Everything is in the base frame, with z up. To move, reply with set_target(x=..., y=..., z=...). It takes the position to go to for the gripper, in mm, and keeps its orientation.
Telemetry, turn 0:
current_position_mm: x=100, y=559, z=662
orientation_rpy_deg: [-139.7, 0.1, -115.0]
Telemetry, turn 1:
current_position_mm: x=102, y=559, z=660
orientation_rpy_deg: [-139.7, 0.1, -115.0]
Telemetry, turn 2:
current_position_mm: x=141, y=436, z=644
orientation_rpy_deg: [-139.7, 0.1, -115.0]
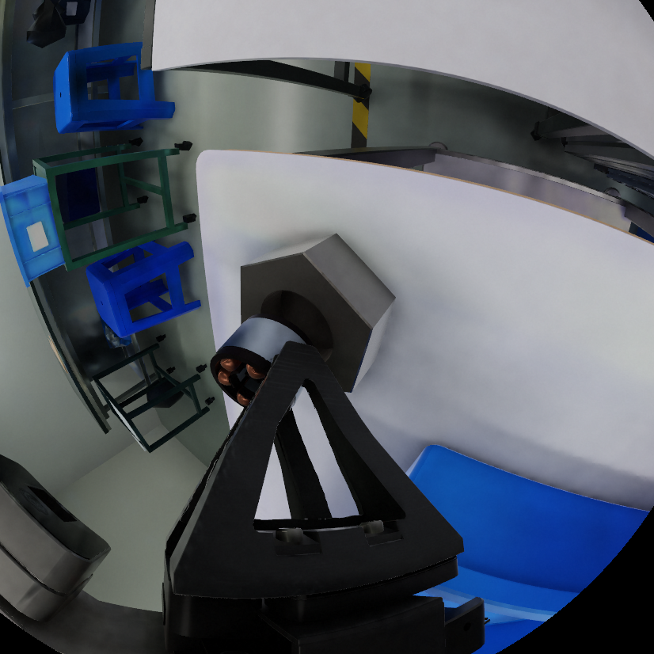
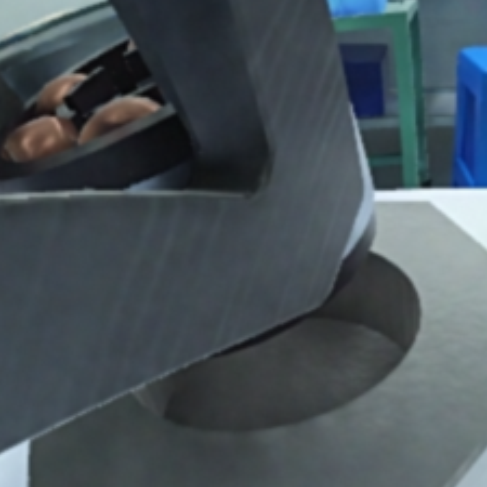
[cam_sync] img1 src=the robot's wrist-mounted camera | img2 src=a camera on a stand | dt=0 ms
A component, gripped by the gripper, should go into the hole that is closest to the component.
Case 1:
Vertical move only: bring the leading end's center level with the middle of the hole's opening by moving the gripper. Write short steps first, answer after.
Now at x=141, y=436, z=644
Move by x=0, y=0, z=-11
x: 141 + 0 = 141
y: 436 + 0 = 436
z: 644 - 11 = 633
Answer: set_target(x=141, y=436, z=633)

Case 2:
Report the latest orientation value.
[-139.7, 0.1, -115.0]

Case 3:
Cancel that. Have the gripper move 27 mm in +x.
set_target(x=168, y=436, z=644)

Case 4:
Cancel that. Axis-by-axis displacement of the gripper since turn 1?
x=39, y=-123, z=-16
